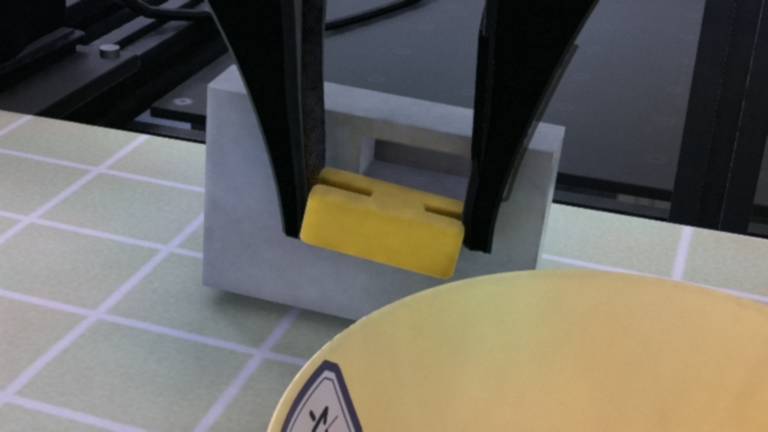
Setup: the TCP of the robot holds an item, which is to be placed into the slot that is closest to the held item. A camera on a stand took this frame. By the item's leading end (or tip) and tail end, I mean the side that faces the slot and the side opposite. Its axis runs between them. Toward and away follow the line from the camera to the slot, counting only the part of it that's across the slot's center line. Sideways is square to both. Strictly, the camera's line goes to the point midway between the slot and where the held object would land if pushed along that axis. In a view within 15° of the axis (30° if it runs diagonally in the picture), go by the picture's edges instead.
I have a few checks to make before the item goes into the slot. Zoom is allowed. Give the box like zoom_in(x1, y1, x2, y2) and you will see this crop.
zoom_in(220, 10, 560, 350)
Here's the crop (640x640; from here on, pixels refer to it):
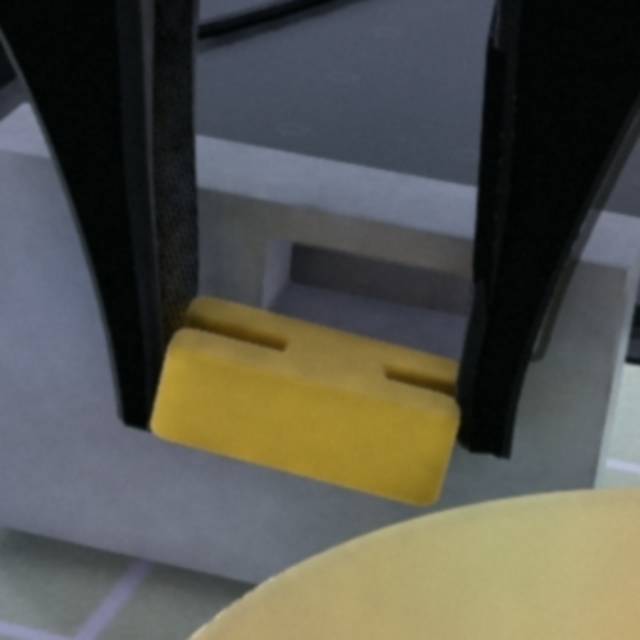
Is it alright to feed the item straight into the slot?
No. Tilt the item's tail end 5° left and 11° farther from the camera, pivoting on its leading end. Roll it 7° counterclockwise, as seen from its tail end. Shift the item 3.9 mm right and 4.5 mm closer to the camera. Then push it straight in.
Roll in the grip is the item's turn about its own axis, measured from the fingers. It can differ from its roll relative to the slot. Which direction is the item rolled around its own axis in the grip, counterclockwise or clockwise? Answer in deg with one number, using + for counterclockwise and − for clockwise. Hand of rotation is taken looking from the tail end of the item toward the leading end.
-11
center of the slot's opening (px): [396, 305]
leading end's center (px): [321, 368]
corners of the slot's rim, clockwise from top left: [268, 236], [538, 288], [525, 375], [260, 321]
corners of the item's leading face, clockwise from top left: [198, 291], [466, 361], [443, 444], [179, 375]
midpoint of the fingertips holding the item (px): [318, 412]
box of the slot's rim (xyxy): [260, 236, 538, 375]
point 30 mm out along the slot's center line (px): [337, 406]
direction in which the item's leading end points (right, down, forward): [0.10, -0.31, 0.94]
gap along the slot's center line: 16.1 mm
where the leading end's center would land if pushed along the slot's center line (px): [353, 316]
